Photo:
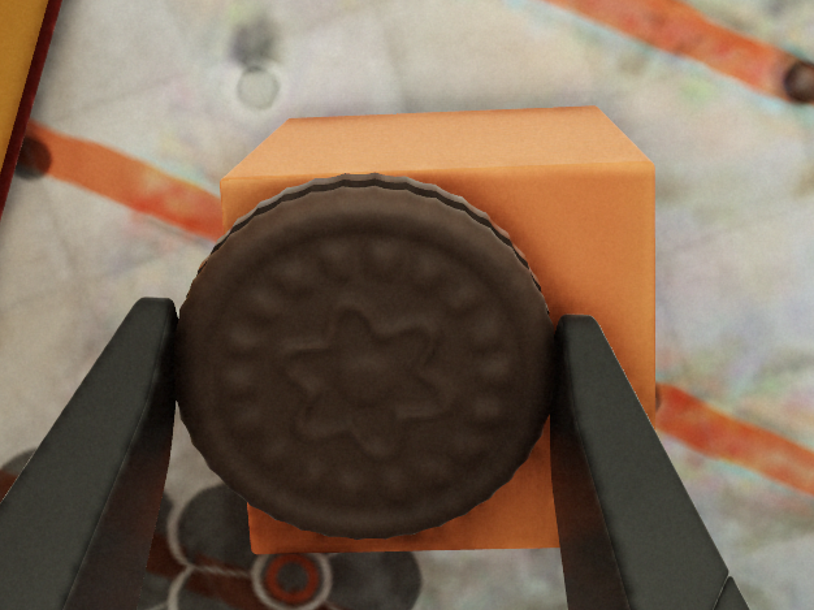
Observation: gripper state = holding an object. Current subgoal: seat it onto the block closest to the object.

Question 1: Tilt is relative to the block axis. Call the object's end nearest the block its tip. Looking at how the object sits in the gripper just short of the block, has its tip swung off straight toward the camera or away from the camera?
Its tip has swung 5.2° toward the camera.

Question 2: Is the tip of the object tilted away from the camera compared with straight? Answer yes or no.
no

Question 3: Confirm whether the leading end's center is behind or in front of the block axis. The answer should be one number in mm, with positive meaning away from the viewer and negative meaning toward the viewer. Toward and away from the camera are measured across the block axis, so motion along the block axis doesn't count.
-5.3

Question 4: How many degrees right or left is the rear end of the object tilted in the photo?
3.7° right.

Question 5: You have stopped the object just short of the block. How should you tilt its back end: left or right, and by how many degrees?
Left, 3.7°

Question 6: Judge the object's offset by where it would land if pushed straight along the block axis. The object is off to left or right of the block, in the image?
Left

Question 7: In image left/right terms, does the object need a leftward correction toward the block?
No
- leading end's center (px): (367, 344)
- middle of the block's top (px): (443, 369)
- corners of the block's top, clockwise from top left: (215, 177), (658, 160), (658, 549), (249, 558)
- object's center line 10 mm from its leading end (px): (364, 381)
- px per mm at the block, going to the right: 7.2
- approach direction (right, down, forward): [0.04, -0.20, 0.98]
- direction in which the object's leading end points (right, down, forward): [-0.02, -0.29, 0.96]

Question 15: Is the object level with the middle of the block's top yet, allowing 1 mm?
no
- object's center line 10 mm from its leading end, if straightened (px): (360, 374)
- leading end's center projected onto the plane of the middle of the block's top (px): (372, 323)
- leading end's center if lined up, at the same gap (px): (442, 392)
